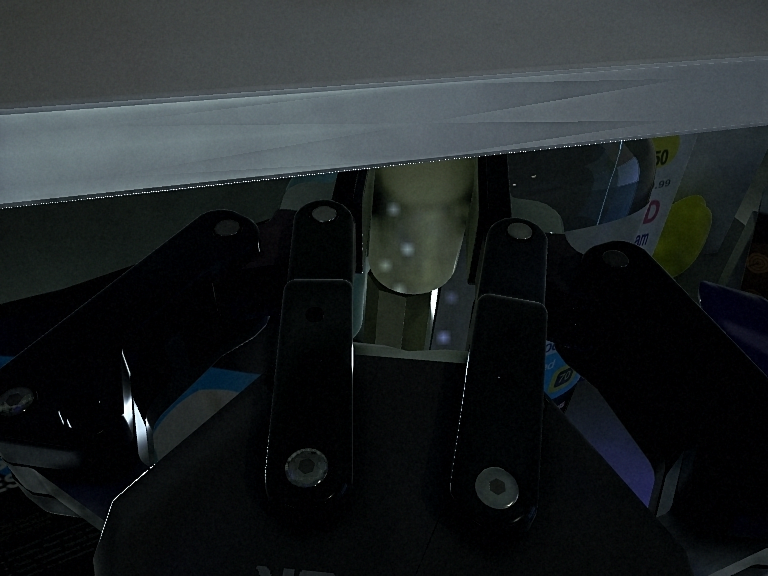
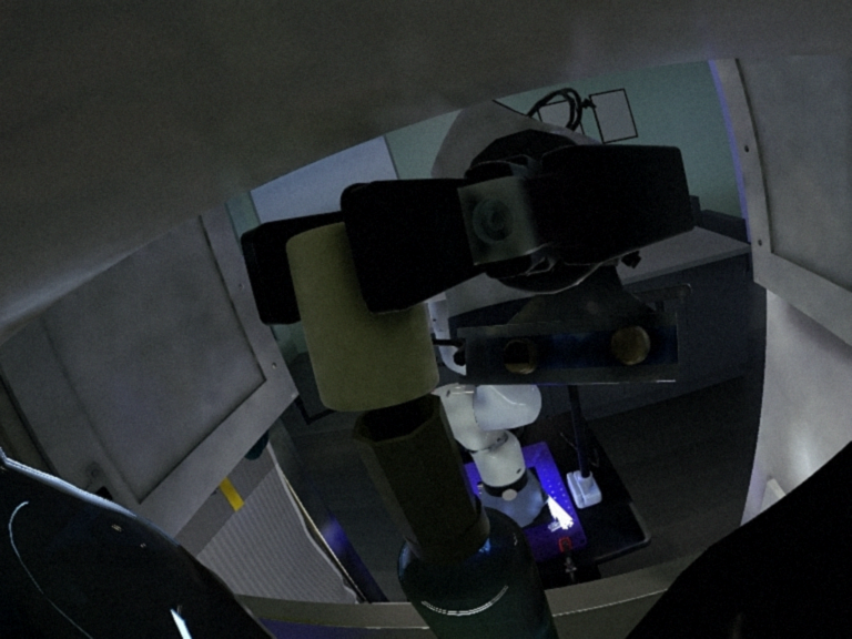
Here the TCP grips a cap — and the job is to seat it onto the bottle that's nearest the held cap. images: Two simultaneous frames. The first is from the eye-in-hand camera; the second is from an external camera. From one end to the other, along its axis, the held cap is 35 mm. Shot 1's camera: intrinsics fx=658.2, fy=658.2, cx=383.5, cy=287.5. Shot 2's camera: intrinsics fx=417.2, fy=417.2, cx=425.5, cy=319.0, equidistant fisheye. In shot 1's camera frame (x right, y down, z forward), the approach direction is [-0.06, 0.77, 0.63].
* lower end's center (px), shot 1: (412,260)
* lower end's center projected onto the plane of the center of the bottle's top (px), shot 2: (389,414)
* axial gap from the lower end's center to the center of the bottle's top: 5 mm
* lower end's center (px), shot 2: (381,393)
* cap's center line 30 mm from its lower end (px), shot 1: (421,183)
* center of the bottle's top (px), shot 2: (396,415)
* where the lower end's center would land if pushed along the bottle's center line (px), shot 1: (410,275)
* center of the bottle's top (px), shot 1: (403,274)
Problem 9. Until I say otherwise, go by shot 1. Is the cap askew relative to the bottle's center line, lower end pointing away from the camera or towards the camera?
away
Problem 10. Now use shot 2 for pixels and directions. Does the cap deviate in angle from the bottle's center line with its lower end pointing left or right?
left
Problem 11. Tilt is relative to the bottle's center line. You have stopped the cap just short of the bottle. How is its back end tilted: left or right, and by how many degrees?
Right, 10°
